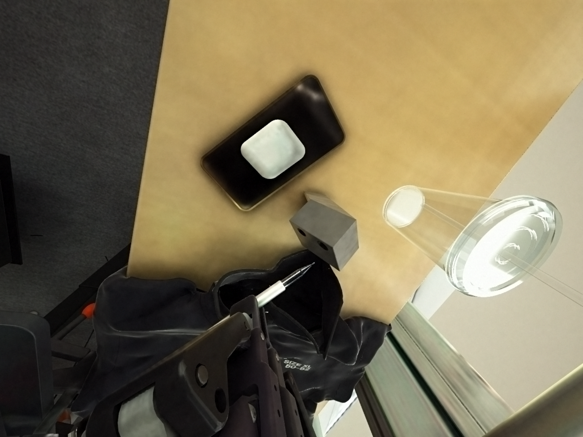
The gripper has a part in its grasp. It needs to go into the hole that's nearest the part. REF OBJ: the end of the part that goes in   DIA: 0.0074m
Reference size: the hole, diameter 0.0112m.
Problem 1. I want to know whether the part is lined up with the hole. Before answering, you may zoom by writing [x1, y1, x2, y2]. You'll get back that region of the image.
[260, 220, 360, 320]
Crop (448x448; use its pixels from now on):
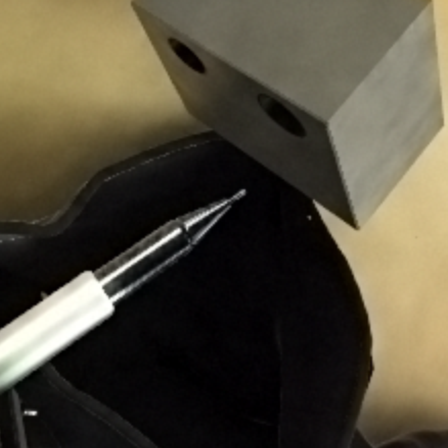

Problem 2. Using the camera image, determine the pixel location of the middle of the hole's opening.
(281, 115)

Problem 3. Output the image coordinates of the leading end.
(244, 191)

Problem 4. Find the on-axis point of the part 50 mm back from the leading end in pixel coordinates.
(33, 339)

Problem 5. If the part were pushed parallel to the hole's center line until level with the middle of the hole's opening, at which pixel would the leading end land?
(292, 135)

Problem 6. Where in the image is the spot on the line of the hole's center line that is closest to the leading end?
(231, 171)

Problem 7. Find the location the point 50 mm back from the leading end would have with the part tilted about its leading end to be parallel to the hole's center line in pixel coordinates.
(71, 390)

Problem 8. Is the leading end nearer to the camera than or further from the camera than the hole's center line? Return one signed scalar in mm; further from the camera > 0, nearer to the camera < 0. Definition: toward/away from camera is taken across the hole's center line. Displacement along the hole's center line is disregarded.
5.6

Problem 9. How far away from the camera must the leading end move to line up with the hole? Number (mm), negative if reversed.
-5.6

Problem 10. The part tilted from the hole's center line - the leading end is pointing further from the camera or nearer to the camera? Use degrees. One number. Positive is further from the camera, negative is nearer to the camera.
0.6
